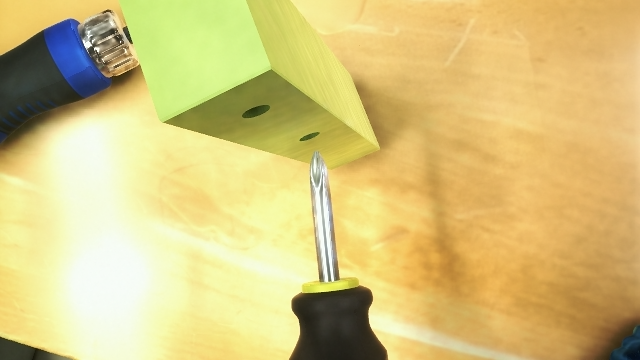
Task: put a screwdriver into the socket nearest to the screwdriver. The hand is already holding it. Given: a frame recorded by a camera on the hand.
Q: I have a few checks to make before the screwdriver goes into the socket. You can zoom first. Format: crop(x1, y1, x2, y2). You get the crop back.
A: crop(260, 80, 400, 220)
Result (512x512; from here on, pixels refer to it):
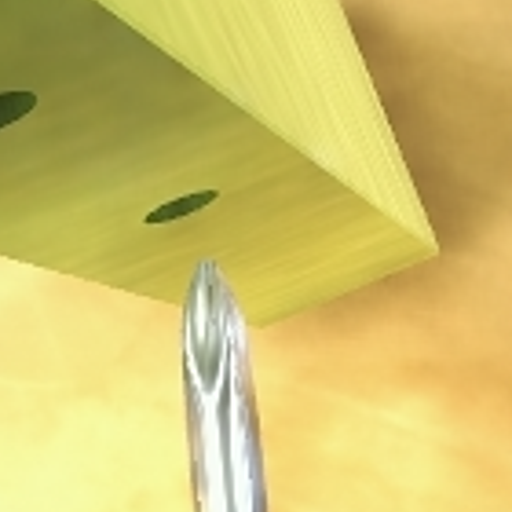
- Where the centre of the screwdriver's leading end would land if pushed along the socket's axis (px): (181, 194)
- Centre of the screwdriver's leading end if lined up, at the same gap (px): (206, 272)

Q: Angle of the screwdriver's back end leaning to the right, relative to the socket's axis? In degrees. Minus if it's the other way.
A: -15

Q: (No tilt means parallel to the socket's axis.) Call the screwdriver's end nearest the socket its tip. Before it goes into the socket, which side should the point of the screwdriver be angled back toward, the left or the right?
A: It should be angled back toward the left.

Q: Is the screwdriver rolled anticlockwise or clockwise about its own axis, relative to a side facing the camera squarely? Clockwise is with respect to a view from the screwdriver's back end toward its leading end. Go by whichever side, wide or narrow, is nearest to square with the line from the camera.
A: Anticlockwise
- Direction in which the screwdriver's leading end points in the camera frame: [-0.10, -0.99, 0.14]
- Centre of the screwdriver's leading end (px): (207, 261)
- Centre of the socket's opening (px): (181, 207)
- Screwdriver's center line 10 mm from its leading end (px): (218, 379)

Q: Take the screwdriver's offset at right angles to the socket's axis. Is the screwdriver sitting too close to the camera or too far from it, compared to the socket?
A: Too close
